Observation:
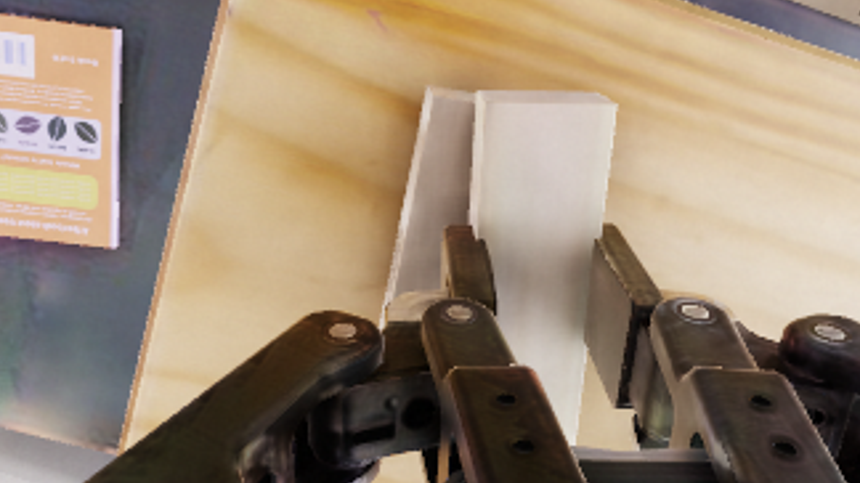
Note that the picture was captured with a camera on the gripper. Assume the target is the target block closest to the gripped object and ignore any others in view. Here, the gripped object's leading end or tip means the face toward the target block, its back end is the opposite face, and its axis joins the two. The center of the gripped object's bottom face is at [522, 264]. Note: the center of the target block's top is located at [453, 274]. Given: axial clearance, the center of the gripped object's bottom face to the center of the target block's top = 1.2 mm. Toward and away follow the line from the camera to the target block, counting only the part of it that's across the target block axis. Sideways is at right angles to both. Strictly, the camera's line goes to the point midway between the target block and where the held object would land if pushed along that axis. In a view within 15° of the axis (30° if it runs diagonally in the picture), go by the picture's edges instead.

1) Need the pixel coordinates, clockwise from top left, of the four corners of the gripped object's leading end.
[476, 89], [598, 91], [561, 415], [457, 413]

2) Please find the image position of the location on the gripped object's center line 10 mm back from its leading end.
[529, 282]

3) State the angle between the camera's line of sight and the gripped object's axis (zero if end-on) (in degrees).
23

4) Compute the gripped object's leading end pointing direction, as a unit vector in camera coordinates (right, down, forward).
[0.01, -0.36, 0.93]

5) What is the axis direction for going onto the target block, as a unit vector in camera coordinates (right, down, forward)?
[-0.02, -0.36, 0.93]

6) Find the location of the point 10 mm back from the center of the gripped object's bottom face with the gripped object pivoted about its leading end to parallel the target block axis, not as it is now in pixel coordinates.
[531, 281]

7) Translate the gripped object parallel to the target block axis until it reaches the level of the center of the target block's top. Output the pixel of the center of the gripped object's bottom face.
[521, 263]

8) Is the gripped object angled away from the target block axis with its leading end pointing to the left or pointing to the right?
Right

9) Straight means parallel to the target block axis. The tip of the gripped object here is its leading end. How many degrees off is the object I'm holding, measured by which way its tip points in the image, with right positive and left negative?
2°

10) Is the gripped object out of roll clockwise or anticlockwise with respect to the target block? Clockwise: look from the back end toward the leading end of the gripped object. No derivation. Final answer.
Anticlockwise

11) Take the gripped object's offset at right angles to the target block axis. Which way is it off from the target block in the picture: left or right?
Right

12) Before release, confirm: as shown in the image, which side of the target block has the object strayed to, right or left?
Right
